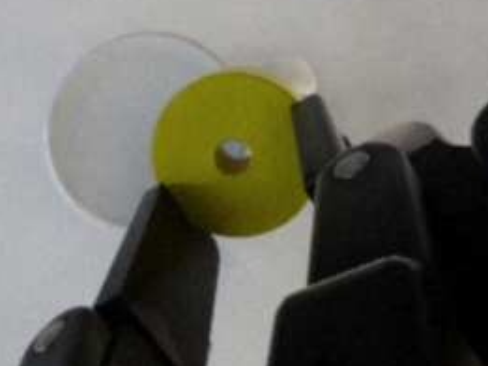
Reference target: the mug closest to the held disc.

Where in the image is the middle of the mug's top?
[148, 127]
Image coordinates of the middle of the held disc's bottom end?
[238, 142]
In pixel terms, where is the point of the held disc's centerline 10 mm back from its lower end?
[234, 156]
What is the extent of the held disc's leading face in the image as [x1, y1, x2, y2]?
[163, 65, 317, 216]
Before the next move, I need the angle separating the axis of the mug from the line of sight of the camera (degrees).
11°
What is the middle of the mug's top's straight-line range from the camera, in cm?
15.6 cm
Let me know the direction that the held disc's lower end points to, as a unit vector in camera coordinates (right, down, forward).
[0.12, -0.13, 0.98]
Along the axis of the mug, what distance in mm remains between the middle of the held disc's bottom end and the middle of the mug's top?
Unclear from nearly end-on: roughly 25 to 42 mm. A side view would help.
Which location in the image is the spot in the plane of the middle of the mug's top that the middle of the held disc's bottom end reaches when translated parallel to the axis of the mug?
[232, 158]
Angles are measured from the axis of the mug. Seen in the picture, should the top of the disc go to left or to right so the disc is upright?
right
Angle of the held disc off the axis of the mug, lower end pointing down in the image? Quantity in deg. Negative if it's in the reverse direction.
-24
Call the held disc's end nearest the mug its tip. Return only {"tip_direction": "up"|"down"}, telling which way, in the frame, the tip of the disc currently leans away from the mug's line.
{"tip_direction": "up"}
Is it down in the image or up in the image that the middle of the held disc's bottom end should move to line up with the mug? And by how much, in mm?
Up, 9 mm
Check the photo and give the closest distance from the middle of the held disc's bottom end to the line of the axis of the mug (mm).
28 mm
